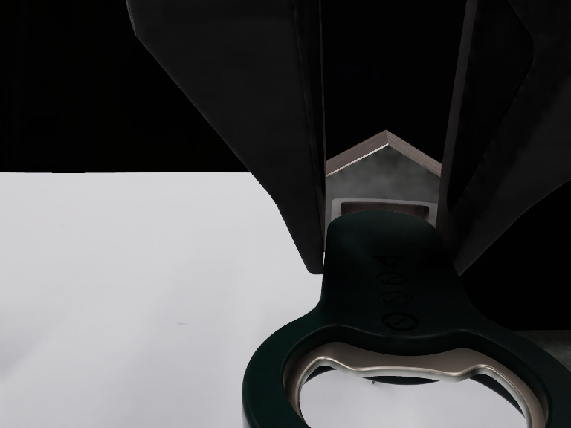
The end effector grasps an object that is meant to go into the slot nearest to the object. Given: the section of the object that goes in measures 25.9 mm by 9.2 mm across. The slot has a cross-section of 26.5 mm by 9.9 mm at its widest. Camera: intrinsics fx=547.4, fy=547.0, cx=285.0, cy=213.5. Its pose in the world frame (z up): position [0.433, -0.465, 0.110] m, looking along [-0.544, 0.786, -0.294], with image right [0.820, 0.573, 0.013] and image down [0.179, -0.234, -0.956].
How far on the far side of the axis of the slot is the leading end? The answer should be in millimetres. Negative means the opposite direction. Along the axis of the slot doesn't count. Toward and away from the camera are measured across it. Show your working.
Leading end at [378, 225], slot at [383, 217]
Gap along the axis ≈ 23.6 mm
Pushed straight in, it lands at [377, 201]
Its miss has a component of 17.1 px to the near side
Scale that way ≈ 3.15 px/mm
Offset = 17.1 / 3.15 = 5.4 mm
=> -5.4
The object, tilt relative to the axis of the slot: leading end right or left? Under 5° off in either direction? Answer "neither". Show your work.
Leading end at [378, 225]
50 mm back along its center line: [392, 322]
If it were straight, that would be at [381, 312]
The difference has a component of 10.3 px right
At about 5.77 px/mm, that's 10.3 / 5.77 = 1.8 mm
Its tail end leans asin(1.8 / 50) = 2° that way, so its leading end points left
=> neither
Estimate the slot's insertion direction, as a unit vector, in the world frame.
[-0.44, 0.90, 0.00]
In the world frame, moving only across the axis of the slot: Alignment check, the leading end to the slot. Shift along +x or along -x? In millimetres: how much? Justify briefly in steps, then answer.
Move right ≈ 1.6 mm, along [0.89, 0.44, 0.12]
Move to the far side ≈ 5.4 mm, along [0.10, 0.05, -0.99]
x: 1.6 × 0.89 + 5.4 × 0.1 = 2.0 mm
=> +x, 2.0 mm
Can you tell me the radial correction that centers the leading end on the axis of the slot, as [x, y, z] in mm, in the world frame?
[2.0, 1.0, -5.2]
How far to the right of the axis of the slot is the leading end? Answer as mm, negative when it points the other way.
-1.6
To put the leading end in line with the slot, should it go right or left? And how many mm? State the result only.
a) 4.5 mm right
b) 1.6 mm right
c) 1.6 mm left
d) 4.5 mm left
b
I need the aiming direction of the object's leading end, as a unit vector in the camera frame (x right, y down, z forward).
[0.11, -0.32, 0.94]
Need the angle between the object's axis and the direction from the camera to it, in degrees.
20°
